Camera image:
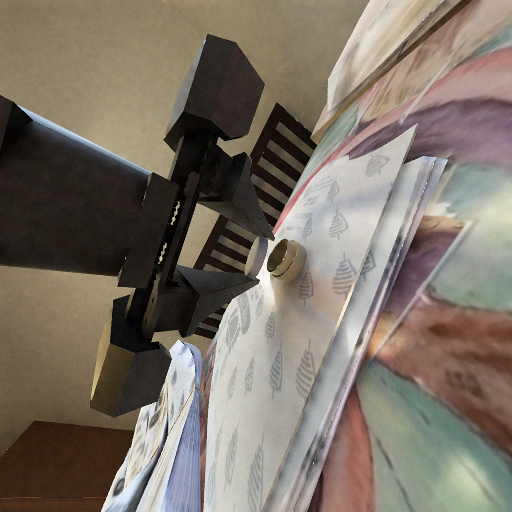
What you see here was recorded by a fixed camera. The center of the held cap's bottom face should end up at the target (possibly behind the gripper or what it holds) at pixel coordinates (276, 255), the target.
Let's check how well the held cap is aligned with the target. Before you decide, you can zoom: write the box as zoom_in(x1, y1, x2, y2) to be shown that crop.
zoom_in(210, 220, 310, 320)
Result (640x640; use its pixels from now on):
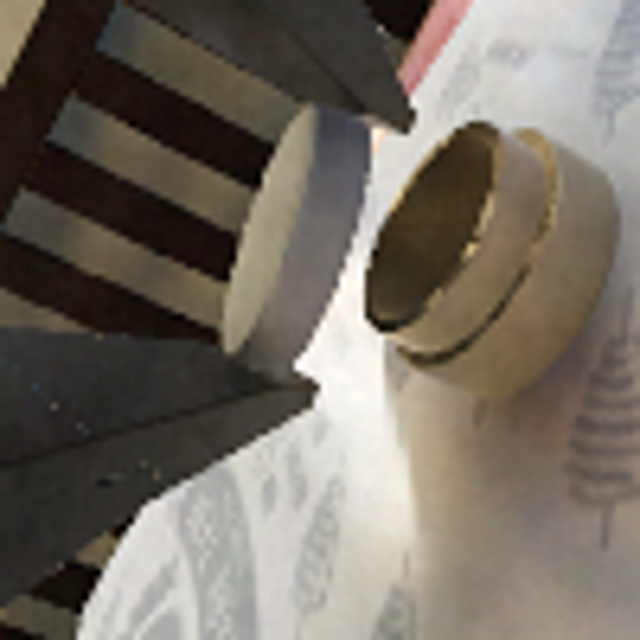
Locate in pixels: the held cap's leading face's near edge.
(345,269)
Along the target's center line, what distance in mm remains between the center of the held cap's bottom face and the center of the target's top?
10.5 mm
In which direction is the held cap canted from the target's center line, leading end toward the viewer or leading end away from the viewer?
Toward
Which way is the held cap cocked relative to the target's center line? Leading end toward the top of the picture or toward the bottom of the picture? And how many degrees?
8 deg up
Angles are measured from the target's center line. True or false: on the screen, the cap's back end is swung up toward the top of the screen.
False
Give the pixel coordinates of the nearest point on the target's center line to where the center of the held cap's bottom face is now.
(366,192)
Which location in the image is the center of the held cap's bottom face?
(319,246)
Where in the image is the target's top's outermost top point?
(483,119)
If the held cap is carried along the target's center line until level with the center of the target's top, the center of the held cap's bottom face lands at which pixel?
(378,276)
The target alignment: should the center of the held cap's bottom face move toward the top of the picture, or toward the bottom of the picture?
Up
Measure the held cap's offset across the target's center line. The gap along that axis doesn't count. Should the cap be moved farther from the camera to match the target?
No
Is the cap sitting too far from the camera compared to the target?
Yes
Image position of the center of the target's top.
(427,225)
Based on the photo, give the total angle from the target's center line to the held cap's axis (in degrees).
10
